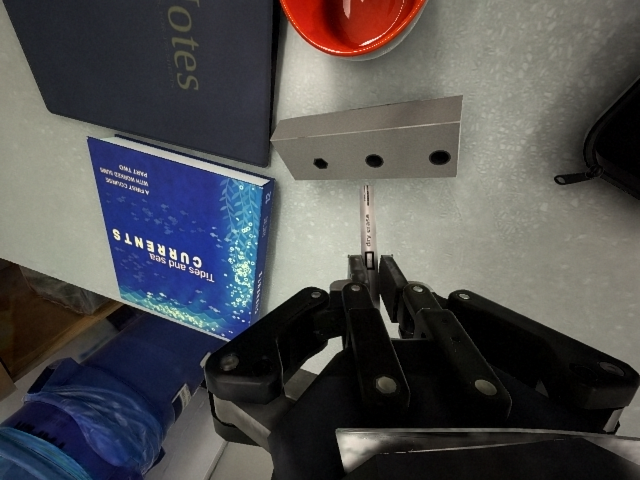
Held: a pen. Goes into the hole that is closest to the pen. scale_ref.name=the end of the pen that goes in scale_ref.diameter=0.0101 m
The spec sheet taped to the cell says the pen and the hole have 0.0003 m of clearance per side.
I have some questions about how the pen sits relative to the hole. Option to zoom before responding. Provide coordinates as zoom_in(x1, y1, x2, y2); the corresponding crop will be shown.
zoom_in(320, 140, 420, 240)
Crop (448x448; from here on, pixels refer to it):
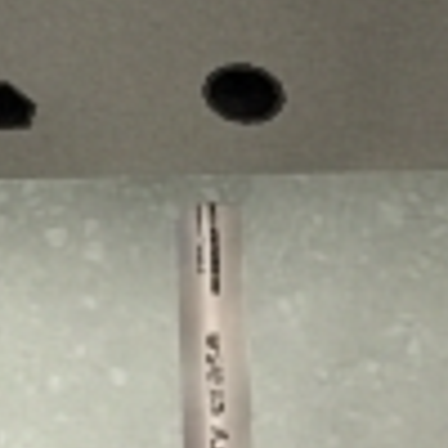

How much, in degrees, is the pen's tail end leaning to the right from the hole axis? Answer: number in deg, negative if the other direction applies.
15

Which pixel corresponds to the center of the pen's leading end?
(208, 218)

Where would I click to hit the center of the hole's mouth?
(243, 94)

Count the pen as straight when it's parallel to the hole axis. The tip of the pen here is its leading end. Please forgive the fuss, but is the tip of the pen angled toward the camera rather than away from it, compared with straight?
Yes

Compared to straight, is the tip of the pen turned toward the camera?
Yes

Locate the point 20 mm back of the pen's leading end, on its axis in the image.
(213, 334)

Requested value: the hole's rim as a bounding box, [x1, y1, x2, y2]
[210, 69, 277, 118]

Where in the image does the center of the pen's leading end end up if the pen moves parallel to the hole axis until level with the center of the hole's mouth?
(240, 102)

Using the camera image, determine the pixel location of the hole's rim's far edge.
(237, 117)

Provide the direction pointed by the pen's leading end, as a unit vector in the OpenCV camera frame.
[0.02, -0.93, 0.36]

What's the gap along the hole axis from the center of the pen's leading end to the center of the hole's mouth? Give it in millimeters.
24 mm
